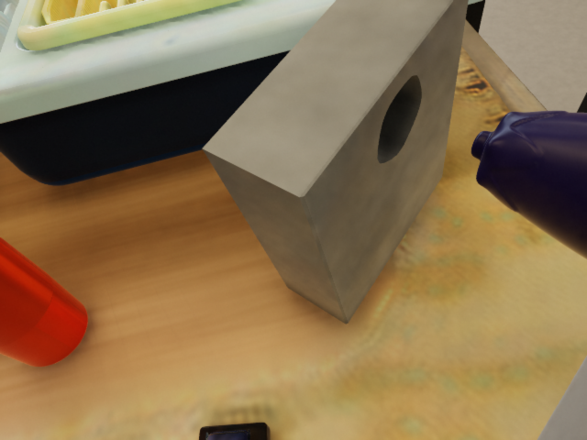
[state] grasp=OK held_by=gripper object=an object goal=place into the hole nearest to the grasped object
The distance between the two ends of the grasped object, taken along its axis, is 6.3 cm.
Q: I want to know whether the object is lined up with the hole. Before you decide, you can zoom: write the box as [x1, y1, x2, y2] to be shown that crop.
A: [267, 10, 587, 330]
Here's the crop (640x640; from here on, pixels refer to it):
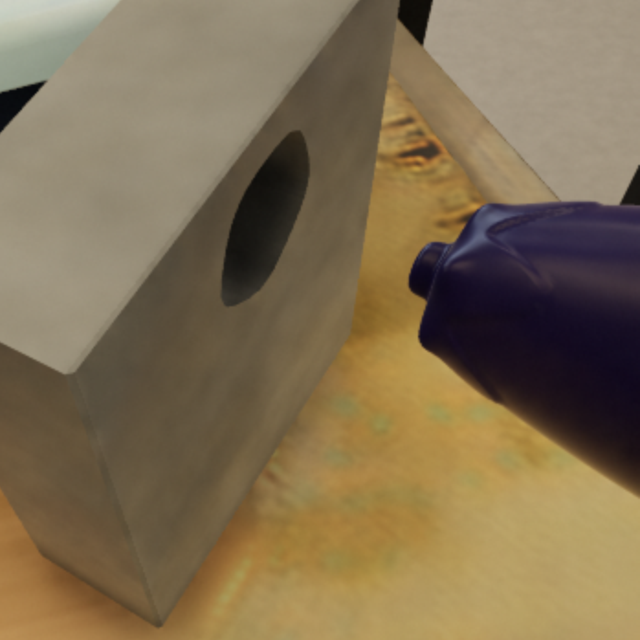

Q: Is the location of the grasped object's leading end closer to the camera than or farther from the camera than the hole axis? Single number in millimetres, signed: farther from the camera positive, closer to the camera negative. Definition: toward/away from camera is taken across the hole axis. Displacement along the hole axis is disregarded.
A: -1.3

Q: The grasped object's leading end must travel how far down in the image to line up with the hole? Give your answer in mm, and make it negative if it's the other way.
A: +1.4

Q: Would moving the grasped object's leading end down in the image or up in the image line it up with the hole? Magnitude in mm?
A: Down, 1.4 mm

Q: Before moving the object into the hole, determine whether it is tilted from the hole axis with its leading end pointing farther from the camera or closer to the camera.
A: Farther

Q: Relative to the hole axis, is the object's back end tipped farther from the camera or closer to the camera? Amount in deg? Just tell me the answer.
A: Closer, 2.6 degrees

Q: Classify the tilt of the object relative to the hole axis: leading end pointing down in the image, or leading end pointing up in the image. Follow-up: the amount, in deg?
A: Down, 1.1 degrees
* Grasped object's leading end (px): [415, 264]
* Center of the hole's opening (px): [266, 223]
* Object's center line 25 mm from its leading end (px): [623, 332]
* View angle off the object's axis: 77.9 degrees
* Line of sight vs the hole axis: 71.1 degrees
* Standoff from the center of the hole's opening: 21.5 mm
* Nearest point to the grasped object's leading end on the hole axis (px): [412, 275]
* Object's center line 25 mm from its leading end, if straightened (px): [621, 336]
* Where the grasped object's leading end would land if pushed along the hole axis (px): [267, 213]
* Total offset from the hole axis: 1.9 mm
